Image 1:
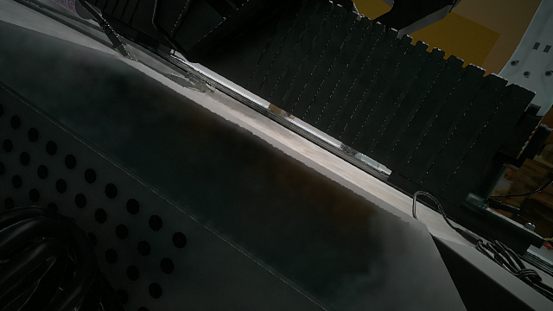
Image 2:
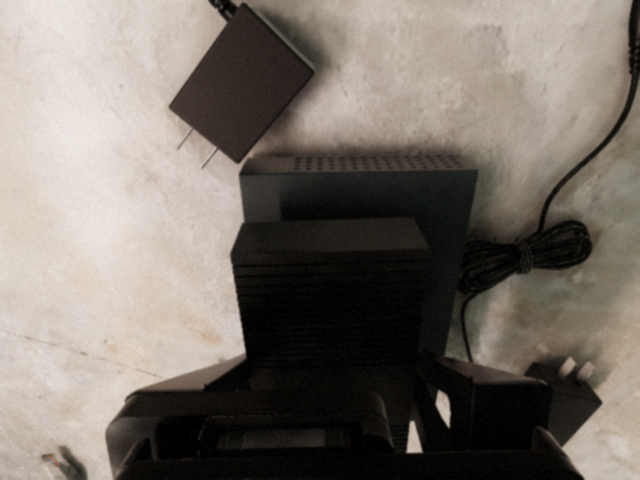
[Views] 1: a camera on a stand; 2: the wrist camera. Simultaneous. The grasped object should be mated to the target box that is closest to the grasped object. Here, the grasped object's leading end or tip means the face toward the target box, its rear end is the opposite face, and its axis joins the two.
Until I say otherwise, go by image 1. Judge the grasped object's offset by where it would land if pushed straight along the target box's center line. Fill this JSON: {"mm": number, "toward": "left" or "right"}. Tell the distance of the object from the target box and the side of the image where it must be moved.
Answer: {"mm": 1.4, "toward": "left"}
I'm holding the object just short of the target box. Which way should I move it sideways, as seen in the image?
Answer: Left.
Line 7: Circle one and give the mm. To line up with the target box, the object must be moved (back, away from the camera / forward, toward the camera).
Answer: Forward, toward the camera, 12.9 mm
